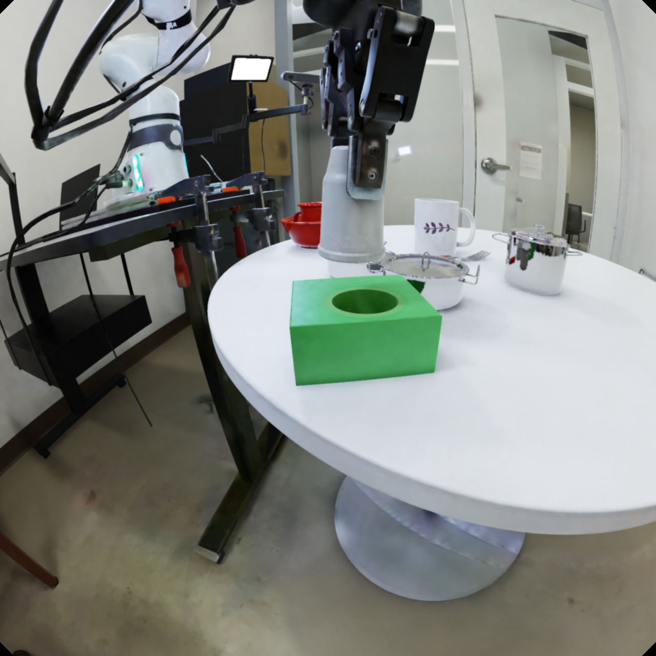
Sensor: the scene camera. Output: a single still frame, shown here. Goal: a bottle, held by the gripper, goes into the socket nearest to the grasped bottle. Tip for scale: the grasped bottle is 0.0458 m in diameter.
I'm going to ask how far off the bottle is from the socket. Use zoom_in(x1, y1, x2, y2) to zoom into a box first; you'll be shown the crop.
zoom_in(260, 170, 440, 350)
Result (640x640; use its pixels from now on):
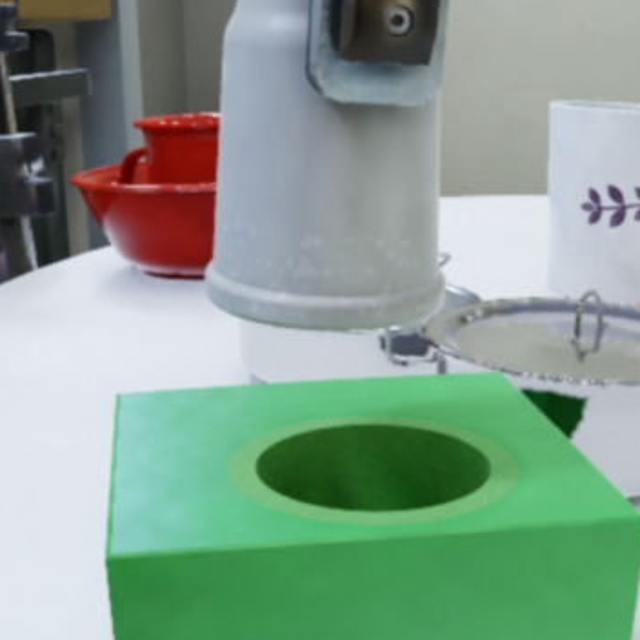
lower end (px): [324, 295]
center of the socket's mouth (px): [373, 463]
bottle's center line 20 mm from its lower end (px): [327, 193]
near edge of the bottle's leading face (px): [322, 333]
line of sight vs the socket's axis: 69 degrees
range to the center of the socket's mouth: 22.1 cm
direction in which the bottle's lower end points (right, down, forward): [0.00, 0.86, 0.51]
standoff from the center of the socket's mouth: 33 mm
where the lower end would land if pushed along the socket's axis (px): [327, 456]
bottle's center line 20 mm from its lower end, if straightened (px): [322, 192]

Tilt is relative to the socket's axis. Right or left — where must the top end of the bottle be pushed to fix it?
It must be pushed to the left.

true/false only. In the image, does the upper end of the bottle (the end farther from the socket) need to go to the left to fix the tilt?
true

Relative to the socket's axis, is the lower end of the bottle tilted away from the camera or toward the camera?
away

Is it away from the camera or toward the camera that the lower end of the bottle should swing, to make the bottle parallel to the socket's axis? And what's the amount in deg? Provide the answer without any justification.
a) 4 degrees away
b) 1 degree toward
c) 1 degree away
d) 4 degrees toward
d

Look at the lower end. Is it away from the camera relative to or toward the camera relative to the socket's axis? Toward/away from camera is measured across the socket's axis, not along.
away

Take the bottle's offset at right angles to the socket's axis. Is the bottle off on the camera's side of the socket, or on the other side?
the other side
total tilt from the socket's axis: 5 degrees
